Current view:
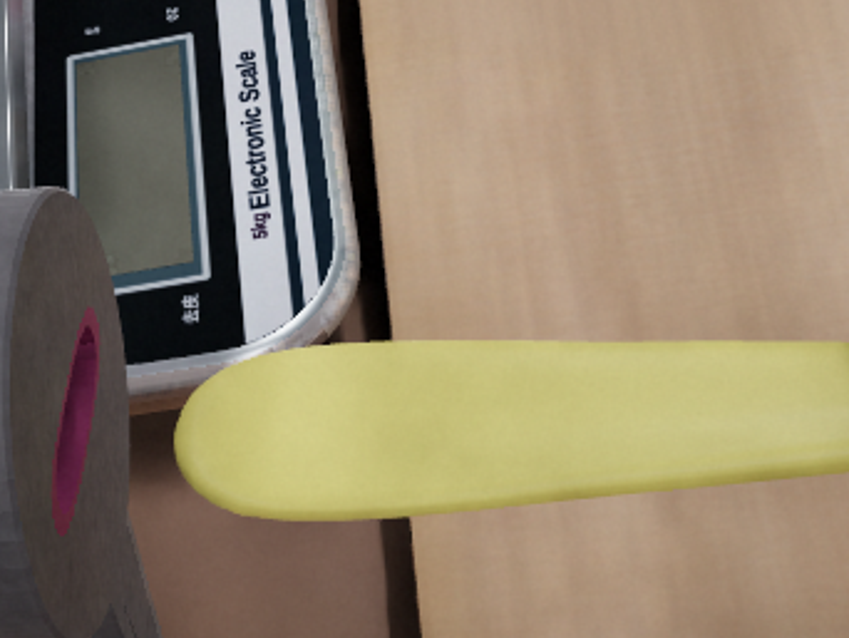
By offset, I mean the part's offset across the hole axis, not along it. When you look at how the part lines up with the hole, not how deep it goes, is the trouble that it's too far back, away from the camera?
No
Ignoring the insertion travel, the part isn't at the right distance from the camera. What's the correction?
Move it farther from the camera.
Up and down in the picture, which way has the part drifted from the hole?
Down
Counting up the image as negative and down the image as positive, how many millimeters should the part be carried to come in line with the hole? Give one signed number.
-2.5 mm
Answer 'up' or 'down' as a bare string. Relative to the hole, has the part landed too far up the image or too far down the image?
down
